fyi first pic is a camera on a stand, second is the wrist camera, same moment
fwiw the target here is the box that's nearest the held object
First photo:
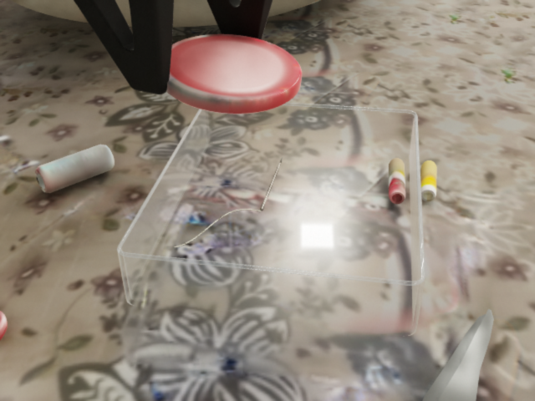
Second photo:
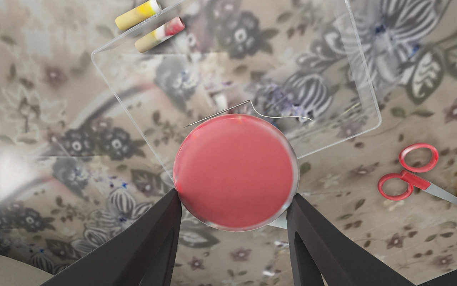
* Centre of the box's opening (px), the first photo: (290, 170)
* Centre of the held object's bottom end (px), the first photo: (229, 78)
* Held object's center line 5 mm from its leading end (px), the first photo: (230, 64)
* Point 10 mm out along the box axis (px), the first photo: (290, 144)
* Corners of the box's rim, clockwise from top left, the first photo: (207, 98), (415, 111), (422, 283), (116, 252)
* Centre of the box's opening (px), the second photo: (240, 91)
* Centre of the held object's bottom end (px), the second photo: (235, 172)
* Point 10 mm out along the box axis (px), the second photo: (240, 97)
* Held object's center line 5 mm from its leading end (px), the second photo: (235, 178)
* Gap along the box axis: 26.2 mm
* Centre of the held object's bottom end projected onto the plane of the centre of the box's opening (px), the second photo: (236, 144)
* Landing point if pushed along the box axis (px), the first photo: (232, 147)
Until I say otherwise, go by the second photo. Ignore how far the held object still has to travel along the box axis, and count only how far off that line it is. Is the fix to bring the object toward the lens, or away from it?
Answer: Toward the lens, 25.7 mm.
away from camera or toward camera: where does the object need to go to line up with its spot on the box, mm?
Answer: toward camera, 25.7 mm
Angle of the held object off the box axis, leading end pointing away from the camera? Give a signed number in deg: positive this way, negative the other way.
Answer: 7
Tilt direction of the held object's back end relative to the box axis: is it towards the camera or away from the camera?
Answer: Towards
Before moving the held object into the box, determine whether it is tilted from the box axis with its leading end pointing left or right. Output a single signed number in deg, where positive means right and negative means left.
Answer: 0
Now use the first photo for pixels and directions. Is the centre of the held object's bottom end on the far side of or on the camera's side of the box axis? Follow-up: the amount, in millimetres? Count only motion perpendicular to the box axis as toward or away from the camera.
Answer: Far side, 16.5 mm
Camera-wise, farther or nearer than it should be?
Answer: Farther
